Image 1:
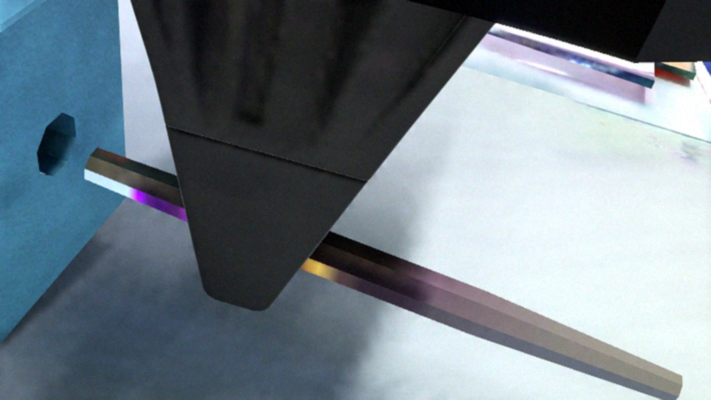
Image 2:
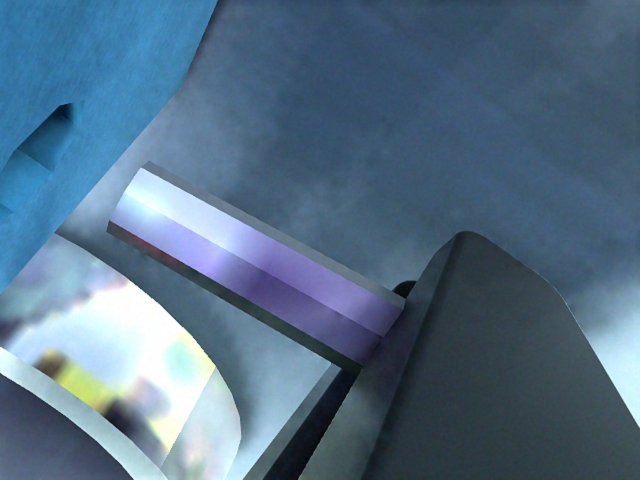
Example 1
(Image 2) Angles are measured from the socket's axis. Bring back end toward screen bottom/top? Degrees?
Toward screen bottom, 5.7°
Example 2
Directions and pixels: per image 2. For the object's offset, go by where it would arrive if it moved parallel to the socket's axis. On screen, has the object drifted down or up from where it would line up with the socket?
Up
